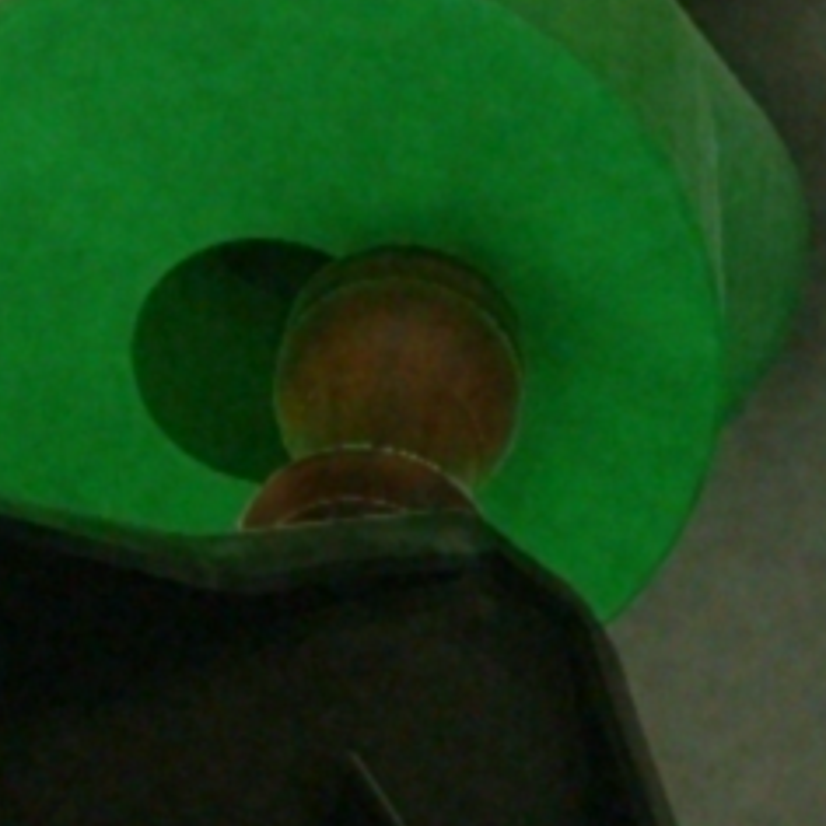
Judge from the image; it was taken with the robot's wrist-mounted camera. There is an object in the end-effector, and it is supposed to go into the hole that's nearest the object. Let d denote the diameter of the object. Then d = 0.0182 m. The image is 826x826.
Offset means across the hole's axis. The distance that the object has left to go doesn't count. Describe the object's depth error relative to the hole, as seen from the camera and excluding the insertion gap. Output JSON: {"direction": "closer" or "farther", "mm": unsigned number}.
{"direction": "closer", "mm": 4.9}
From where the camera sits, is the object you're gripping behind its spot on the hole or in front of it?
In front
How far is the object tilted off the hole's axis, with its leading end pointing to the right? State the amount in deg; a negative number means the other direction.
0
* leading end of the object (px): [406, 349]
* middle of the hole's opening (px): [268, 363]
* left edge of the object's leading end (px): [287, 321]
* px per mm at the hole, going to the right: 13.0
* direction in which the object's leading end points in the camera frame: [0.18, -0.39, 0.90]
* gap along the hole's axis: 1.8 mm
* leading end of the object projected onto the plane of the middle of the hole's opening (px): [408, 337]
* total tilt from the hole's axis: 0°
